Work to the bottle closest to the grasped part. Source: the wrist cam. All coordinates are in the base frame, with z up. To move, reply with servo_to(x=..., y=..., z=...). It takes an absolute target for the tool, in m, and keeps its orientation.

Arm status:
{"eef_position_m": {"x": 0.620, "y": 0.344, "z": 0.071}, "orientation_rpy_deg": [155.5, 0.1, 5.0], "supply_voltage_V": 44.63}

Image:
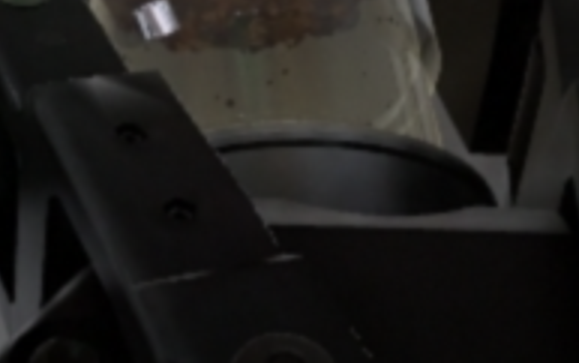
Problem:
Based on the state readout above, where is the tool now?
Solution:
{"x": 0.620, "y": 0.344, "z": 0.071}
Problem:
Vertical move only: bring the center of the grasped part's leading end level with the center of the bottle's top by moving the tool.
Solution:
servo_to(x=0.620, y=0.344, z=0.067)
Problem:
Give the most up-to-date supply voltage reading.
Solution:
44.63 V
